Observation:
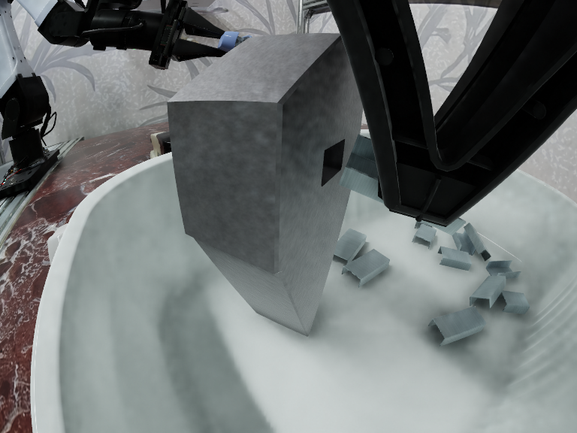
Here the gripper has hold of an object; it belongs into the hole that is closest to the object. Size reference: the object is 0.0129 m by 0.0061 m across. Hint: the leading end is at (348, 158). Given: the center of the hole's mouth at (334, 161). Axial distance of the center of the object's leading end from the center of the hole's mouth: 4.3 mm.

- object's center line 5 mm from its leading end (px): (368, 167)

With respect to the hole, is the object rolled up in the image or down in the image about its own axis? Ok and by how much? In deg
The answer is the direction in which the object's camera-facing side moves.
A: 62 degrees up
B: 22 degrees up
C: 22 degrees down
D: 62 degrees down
C

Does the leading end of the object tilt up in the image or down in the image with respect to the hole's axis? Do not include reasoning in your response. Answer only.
up

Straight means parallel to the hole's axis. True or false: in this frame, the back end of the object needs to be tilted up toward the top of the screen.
True
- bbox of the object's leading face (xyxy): [337, 133, 358, 186]
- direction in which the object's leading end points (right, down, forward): [-0.91, -0.39, 0.14]
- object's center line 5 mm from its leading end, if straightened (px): (369, 163)

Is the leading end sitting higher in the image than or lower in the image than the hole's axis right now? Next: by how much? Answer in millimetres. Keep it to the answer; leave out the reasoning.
higher, 1.3 mm

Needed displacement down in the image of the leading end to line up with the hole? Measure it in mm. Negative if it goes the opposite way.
1.3

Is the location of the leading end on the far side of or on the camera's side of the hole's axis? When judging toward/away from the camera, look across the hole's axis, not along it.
camera's side

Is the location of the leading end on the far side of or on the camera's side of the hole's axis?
camera's side
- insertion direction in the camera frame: [-0.88, -0.27, 0.39]
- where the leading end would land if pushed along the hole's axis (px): (331, 155)
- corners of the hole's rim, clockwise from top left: (324, 150), (345, 138), (341, 169), (320, 188)

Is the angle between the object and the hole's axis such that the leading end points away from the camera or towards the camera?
towards

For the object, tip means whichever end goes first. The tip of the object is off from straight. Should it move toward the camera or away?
away
